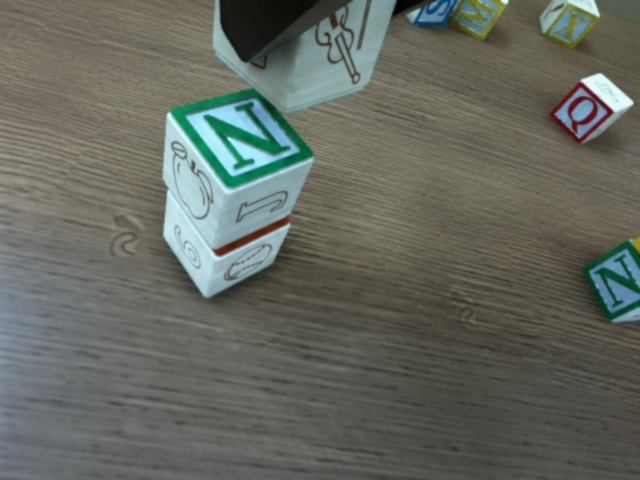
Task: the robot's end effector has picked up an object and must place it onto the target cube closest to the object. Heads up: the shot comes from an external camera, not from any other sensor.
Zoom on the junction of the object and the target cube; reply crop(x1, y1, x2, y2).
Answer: crop(60, 0, 430, 370)
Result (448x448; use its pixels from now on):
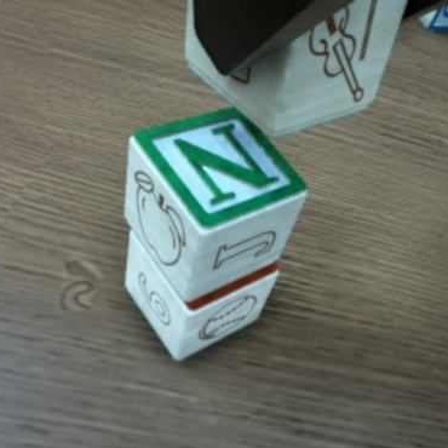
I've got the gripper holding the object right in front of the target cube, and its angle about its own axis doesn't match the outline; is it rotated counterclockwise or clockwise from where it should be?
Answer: It's rotated 2° counterclockwise from where it should be.
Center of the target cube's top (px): (223, 160)
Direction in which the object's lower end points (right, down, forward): [-0.23, 0.65, 0.73]
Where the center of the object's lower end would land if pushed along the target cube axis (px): (263, 139)
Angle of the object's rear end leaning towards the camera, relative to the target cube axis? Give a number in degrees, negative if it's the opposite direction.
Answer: -7
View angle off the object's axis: 62 degrees
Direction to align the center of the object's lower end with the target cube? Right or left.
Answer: Left
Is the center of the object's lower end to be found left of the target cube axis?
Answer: No
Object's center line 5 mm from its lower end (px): (284, 65)
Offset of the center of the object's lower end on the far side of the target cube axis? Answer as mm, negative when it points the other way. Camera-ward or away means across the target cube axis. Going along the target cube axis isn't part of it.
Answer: 11.2
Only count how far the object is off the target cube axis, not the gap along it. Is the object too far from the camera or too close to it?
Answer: Too far from the camera, by 11.2 mm.
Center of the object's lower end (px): (279, 86)
